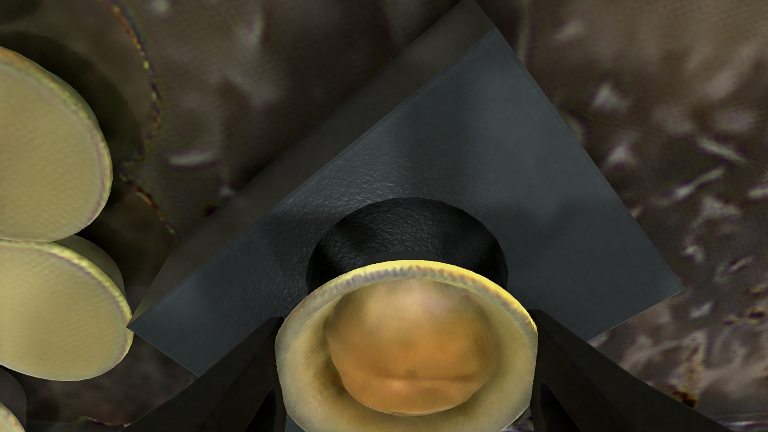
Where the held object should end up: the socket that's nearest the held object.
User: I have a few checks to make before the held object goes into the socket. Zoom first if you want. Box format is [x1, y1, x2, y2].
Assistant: [230, 52, 610, 432]
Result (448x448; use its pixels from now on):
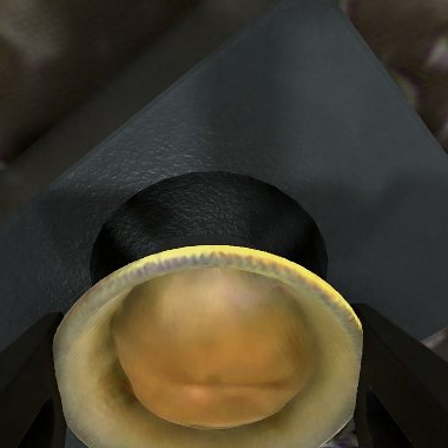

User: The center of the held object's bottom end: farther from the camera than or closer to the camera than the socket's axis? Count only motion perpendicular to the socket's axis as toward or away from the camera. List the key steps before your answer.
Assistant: Leading end at (205, 300), socket at (208, 274)
Gap along the axis ≈ 2.3 mm
Pushed straight in, it lands at (205, 293)
Its miss has a component of 18.2 px farther from the camera
Scale that way ≈ 3.94 px/mm
Offset = 18.2 / 3.94 = 4.6 mm
=> farther

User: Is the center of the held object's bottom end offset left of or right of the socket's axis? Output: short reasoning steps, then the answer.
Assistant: Leading end at (205, 300), socket at (208, 274)
Gap along the axis ≈ 2.3 mm
Pushed straight in, it lands at (205, 293)
Its miss has a component of 4.1 px left
Scale that way ≈ 5.02 px/mm
Offset = 4.1 / 5.02 = 0.8 mm
=> left
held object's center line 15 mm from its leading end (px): (207, 354)
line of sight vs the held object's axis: 39°
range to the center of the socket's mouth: 12.6 cm
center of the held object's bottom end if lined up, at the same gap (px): (208, 282)
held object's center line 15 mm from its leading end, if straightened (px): (207, 356)
